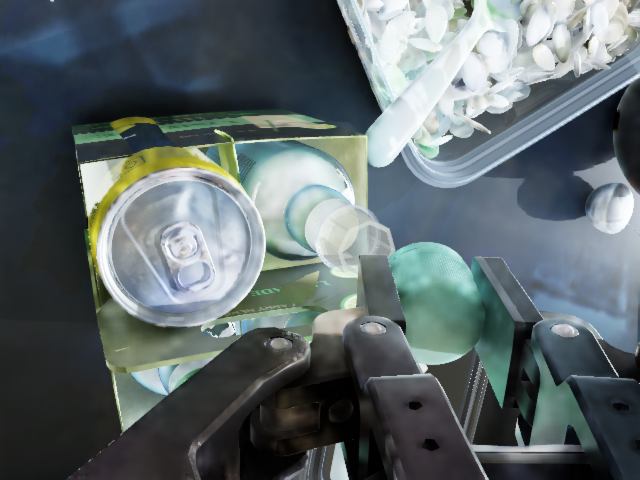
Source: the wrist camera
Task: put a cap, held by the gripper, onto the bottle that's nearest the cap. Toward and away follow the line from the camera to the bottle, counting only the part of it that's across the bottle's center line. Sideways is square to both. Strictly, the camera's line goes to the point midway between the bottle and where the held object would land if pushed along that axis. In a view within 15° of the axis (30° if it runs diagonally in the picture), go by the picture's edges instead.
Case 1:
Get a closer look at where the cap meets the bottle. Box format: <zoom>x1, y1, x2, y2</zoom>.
<zoom>270, 140, 540, 410</zoom>
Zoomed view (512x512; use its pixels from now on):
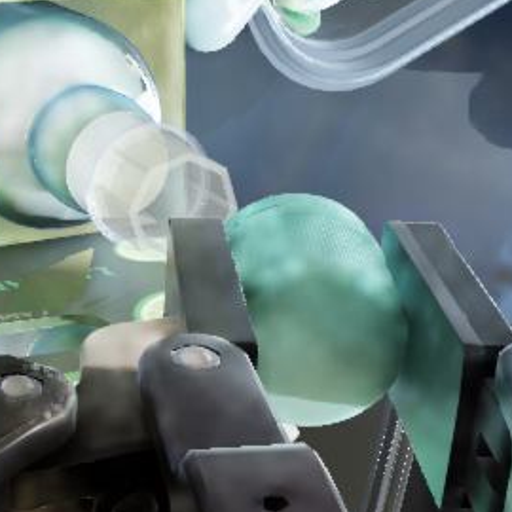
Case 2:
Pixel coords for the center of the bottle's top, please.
(184, 210)
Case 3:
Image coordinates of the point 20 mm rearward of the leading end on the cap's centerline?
(313, 346)
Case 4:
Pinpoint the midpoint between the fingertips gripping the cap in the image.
(293, 284)
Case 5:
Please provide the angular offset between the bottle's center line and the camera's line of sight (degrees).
31°
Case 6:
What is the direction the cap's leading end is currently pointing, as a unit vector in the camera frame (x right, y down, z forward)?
[-0.01, -0.42, 0.91]
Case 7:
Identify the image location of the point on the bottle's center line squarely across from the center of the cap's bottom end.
(296, 287)
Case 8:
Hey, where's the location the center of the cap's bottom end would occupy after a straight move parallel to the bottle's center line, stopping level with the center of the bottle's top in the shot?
(178, 196)
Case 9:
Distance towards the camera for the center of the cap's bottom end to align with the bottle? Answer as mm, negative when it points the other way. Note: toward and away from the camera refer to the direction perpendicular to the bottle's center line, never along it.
-3
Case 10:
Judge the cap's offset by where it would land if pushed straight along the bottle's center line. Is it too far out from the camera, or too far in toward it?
Too far in toward the camera, 3 mm.
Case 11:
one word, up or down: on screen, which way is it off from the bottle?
up
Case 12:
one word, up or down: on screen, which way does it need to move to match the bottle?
down
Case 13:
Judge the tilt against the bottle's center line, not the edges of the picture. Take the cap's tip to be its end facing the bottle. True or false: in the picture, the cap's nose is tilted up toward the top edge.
True
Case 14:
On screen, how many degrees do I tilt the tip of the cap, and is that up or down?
19°, down
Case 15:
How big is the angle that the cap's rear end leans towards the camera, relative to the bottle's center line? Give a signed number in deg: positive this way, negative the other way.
+12
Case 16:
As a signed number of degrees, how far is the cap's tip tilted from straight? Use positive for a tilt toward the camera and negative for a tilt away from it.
-12°
